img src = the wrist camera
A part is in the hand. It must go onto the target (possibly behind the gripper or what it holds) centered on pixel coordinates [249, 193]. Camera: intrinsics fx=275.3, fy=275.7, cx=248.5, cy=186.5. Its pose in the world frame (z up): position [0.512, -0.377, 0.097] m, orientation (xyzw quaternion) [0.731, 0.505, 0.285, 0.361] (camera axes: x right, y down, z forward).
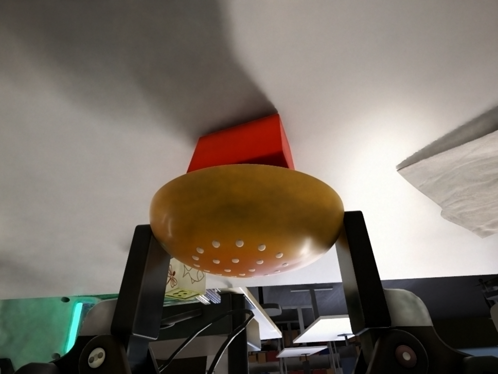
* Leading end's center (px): (246, 219)
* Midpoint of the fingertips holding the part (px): (248, 211)
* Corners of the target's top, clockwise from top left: (183, 177), (283, 150), (303, 206), (225, 223)
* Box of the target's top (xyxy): [183, 150, 303, 223]
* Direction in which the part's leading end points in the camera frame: [0.00, -0.84, 0.54]
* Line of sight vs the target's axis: 56°
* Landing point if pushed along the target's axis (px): (245, 193)
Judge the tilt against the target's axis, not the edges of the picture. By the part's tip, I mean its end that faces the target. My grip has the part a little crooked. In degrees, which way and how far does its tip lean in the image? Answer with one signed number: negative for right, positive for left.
-3°
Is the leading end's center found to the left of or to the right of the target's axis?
Left
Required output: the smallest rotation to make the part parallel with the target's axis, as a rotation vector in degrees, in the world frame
[-4, -1, 0]
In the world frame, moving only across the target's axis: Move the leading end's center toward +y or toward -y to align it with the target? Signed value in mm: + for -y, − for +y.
-1.4
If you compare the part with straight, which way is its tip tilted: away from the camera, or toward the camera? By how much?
Toward the camera, 3 degrees
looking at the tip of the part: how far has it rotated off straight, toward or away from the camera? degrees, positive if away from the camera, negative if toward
-3°
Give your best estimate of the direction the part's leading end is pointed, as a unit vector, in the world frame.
[-0.02, 0.07, -1.00]
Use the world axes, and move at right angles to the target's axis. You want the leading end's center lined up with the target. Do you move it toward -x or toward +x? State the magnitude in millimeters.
+x, 1.0 mm
